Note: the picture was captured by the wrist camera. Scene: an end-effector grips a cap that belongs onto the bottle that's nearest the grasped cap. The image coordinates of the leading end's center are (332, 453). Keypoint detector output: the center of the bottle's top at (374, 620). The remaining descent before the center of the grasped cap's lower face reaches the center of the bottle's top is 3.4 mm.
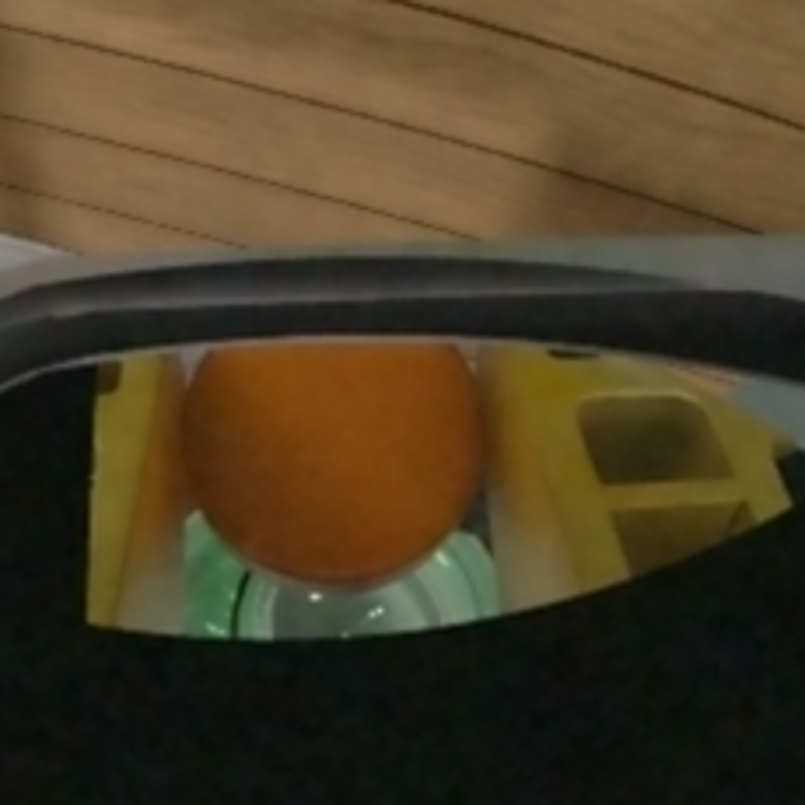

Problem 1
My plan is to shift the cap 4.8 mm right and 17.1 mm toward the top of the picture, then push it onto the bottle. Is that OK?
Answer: No. That move goes the wrong way. Tilt the cap's rear end 6° right and 2° toward the top of the picture, pivoting on its leading end. Shift the cap 4.8 mm right and 17.1 mm toward the bottom of the picture. Then guide it straight on.
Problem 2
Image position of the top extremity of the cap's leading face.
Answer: (331, 315)
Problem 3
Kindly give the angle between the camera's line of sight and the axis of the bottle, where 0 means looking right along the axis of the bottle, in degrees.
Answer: 10°
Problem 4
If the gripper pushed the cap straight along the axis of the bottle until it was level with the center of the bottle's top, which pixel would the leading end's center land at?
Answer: (328, 460)
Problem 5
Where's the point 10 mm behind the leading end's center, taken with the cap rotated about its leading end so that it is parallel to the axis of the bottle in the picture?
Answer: (343, 429)
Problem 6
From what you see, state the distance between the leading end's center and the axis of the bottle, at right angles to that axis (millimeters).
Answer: 17.8 mm
